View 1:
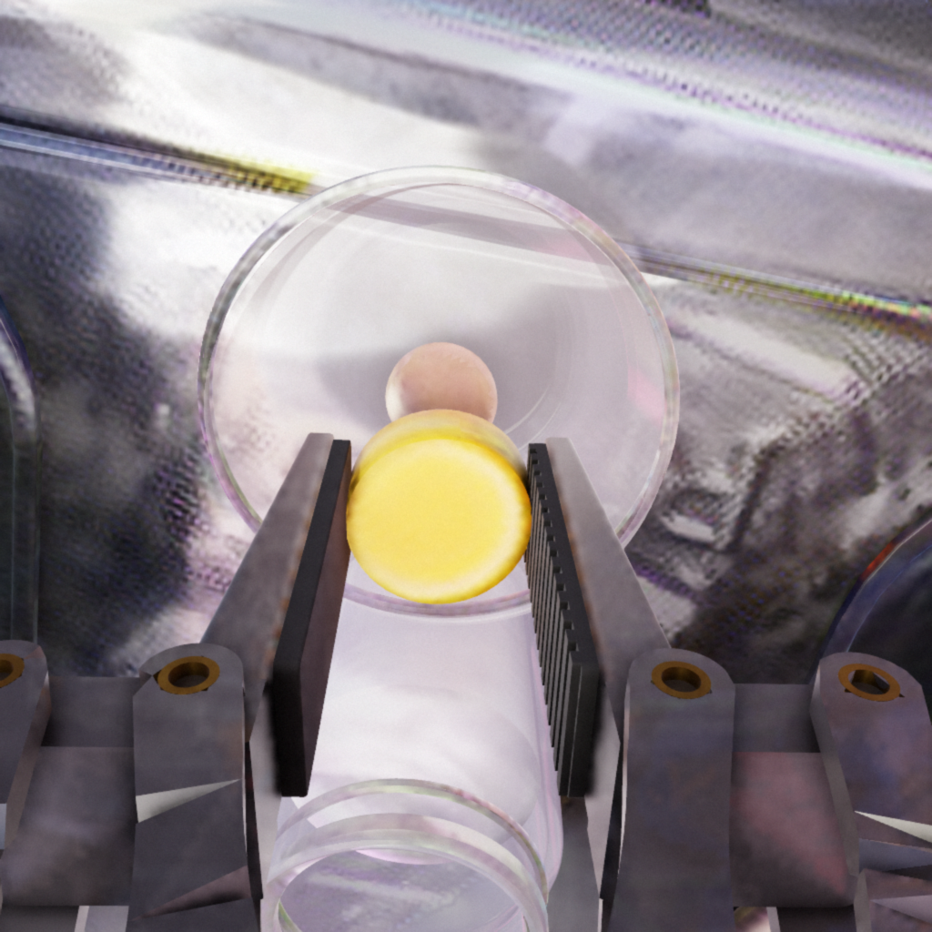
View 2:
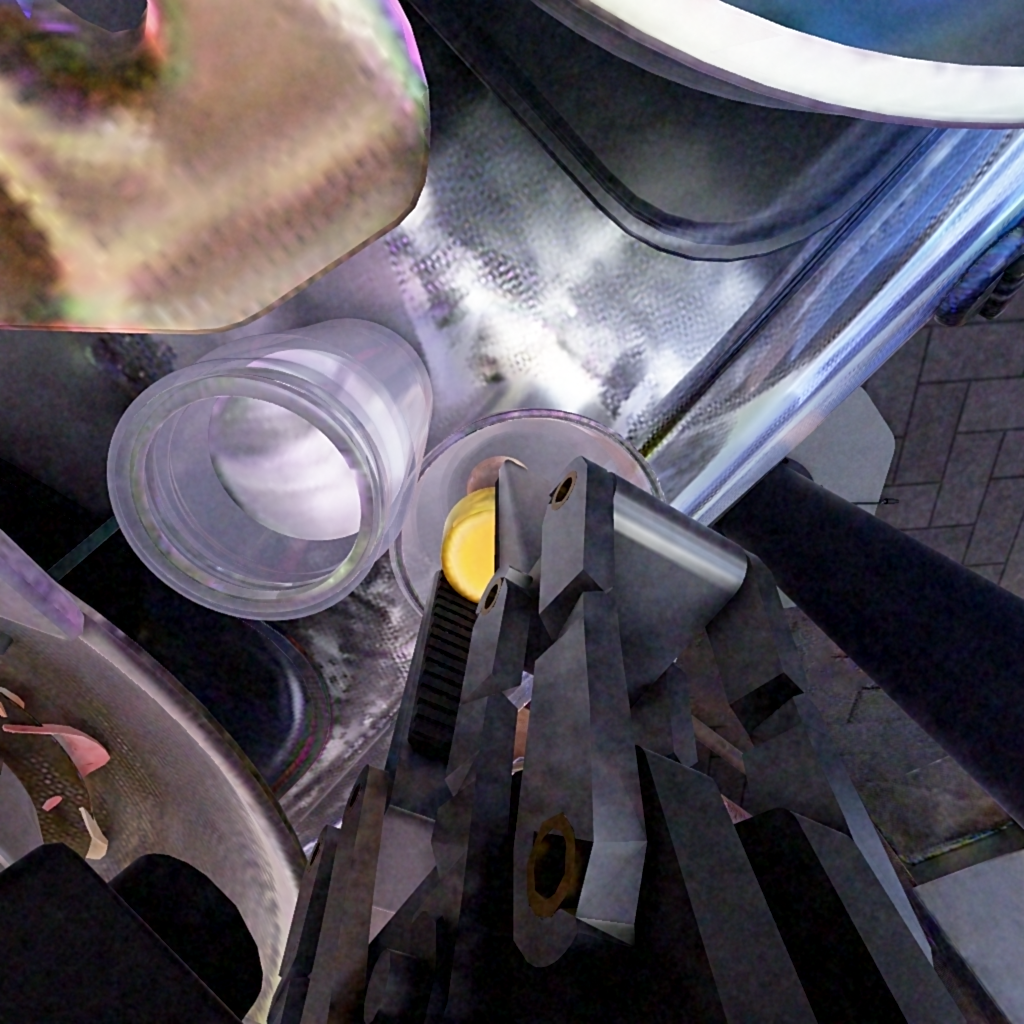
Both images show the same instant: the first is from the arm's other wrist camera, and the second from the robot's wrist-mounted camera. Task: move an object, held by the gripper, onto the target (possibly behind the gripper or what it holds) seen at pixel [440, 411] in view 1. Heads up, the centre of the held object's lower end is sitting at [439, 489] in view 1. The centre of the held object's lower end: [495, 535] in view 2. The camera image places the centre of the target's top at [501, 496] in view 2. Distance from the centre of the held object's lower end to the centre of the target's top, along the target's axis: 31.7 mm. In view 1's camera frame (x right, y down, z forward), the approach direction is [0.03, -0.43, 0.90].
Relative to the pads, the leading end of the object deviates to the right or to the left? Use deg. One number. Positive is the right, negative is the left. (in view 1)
+1
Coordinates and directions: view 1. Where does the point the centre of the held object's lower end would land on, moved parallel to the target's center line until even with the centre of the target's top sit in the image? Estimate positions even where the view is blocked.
[448, 422]
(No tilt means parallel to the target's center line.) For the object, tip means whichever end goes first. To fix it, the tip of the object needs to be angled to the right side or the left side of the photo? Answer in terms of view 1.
It needs to be angled to the right side.
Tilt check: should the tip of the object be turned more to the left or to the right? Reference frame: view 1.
right
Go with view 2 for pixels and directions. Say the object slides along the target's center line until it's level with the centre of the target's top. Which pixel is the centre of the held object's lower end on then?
[493, 497]
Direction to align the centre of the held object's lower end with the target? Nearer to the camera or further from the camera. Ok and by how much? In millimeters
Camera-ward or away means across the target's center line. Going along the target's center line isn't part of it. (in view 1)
Nearer, 2.1 mm
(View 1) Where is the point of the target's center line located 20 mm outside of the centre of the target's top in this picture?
[434, 450]
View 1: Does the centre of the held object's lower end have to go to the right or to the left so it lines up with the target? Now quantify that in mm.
Left, 1.9 mm
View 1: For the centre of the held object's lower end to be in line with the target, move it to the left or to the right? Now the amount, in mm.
Left, 1.9 mm
